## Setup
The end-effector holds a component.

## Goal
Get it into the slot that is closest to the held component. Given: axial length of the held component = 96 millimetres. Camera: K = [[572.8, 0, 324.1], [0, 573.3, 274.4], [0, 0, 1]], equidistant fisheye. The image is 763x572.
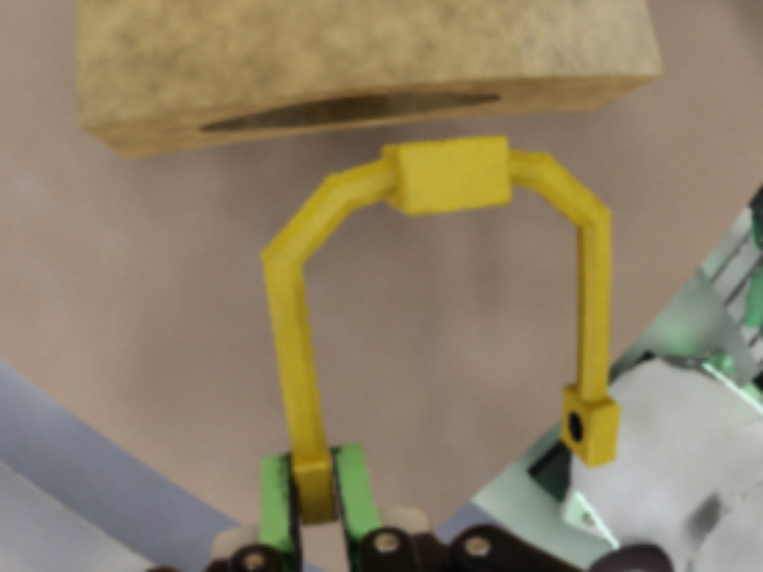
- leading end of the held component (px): [440, 140]
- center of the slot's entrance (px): [354, 110]
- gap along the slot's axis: 14.0 mm
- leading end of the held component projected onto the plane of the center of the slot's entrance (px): [431, 86]

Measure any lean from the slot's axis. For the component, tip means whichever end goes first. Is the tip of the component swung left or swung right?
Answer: It's swung right.

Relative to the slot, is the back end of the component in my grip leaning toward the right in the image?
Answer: No

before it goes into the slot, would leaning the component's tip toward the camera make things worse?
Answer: yes

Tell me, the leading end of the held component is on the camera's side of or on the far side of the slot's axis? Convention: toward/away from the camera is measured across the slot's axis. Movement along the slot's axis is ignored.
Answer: camera's side

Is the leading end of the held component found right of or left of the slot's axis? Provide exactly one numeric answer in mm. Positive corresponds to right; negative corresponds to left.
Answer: 20.8

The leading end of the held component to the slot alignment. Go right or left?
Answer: left
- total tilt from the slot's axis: 12 degrees
